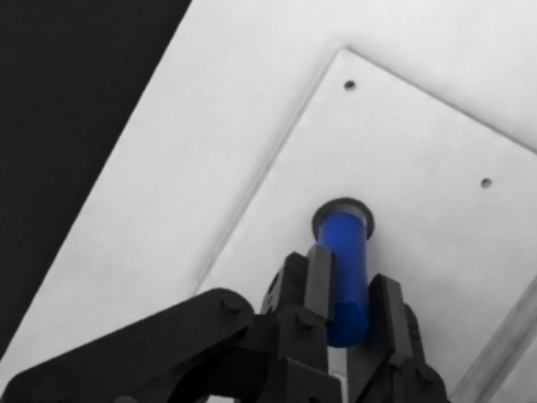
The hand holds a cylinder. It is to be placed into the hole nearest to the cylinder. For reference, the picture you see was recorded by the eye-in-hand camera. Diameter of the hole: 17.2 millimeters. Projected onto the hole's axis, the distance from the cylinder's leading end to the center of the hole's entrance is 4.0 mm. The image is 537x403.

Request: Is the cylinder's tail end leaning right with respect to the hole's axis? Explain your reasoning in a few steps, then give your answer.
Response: Leading end at (342, 232)
30 mm back along its center line: (341, 284)
If it were straight, that would be at (352, 281)
The difference has a component of 12.0 px left
At about 3.3 px/mm, that's 12.0 / 3.3 = 3.6 mm
Its tail end leans asin(3.6 / 30) = 7° that way, so its leading end points right
=> no
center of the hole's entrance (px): (342, 225)
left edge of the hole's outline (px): (318, 231)
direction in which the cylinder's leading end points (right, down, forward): [-0.01, -0.33, 0.94]
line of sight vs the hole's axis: 29 deg
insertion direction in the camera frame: [-0.13, -0.30, 0.95]
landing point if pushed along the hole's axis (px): (341, 227)
